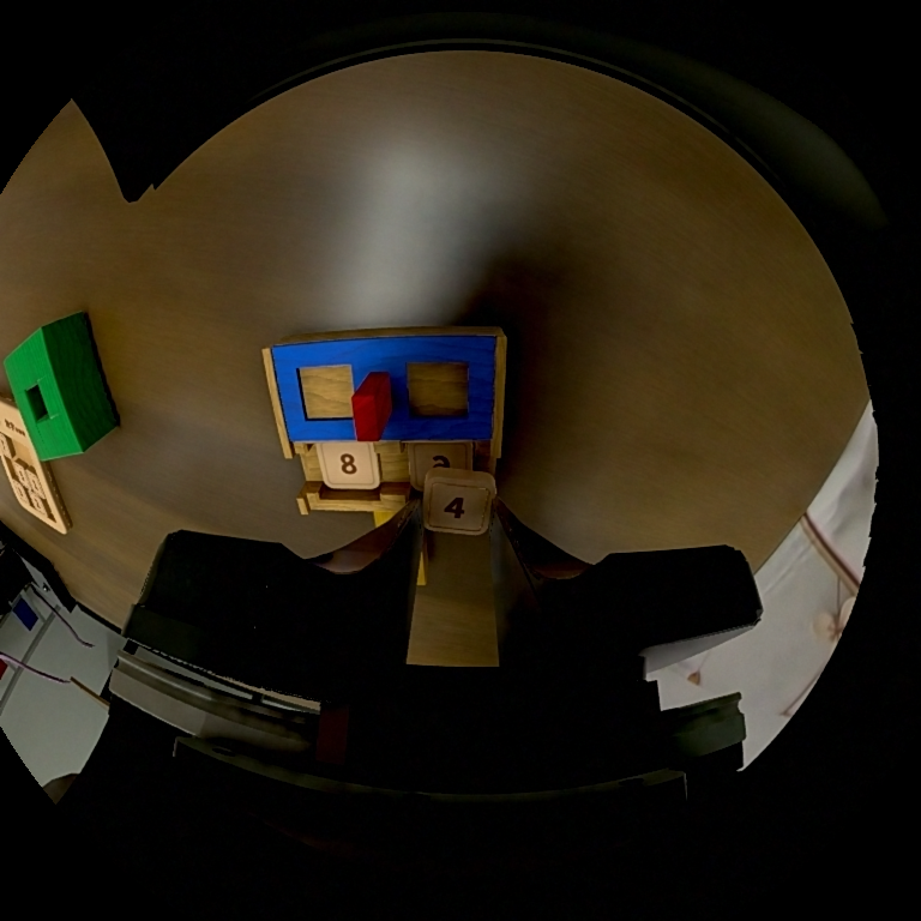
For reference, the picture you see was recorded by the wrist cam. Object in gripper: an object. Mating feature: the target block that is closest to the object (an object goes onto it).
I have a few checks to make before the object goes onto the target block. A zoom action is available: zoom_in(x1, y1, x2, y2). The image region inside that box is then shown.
zoom_in(390, 410, 570, 590)
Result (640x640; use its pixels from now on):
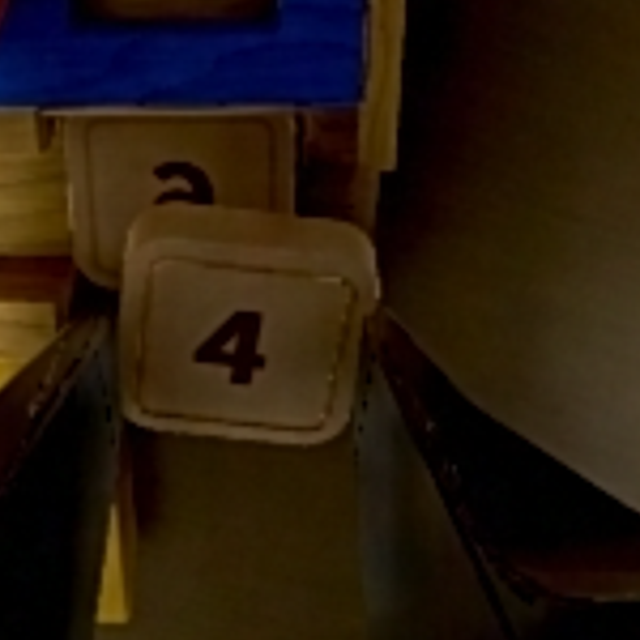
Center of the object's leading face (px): (242, 308)
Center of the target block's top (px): (181, 199)
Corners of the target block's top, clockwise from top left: (57, 97), (299, 95), (295, 292), (74, 292)
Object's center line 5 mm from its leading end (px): (241, 335)
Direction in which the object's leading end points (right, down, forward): [0.01, -0.52, 0.86]
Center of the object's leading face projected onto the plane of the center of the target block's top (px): (242, 248)
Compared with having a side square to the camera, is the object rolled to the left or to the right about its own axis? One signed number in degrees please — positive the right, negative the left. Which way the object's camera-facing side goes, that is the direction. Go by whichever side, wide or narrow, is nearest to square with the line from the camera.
6
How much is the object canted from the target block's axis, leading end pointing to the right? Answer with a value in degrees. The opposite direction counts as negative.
1
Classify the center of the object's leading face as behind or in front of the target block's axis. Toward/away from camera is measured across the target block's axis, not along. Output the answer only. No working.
Behind
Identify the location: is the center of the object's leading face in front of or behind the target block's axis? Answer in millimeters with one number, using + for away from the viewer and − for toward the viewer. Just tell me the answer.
6.8
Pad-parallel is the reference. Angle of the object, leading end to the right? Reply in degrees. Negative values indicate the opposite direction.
-1
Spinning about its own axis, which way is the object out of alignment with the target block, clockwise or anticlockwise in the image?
It's out clockwise.
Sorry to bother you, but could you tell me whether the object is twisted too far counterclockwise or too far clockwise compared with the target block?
Clockwise
